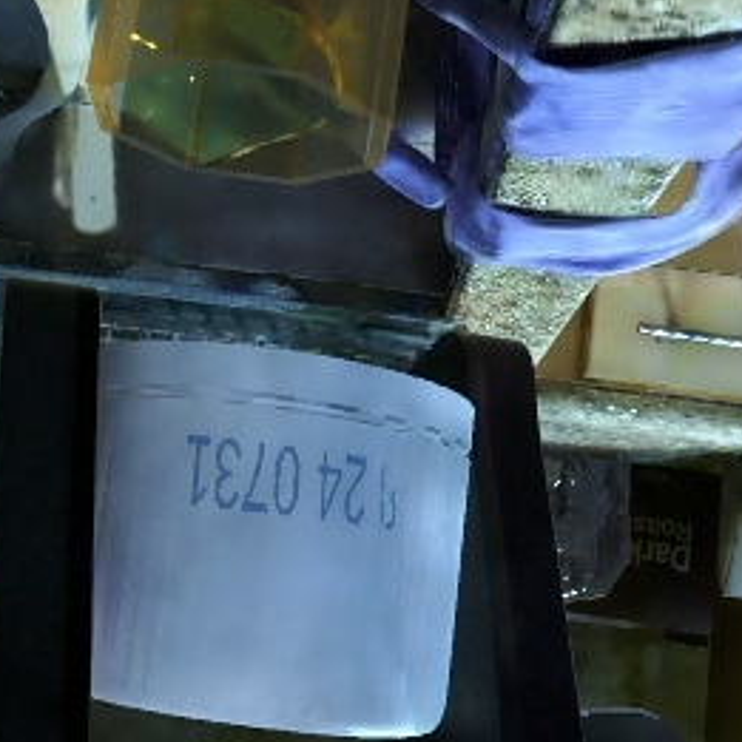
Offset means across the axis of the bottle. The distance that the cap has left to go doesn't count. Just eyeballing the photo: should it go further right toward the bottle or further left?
It should go further left.

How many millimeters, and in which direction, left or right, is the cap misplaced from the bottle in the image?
6 mm, right

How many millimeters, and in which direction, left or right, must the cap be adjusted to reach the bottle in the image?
6 mm, left

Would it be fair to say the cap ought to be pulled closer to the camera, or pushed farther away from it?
pulled
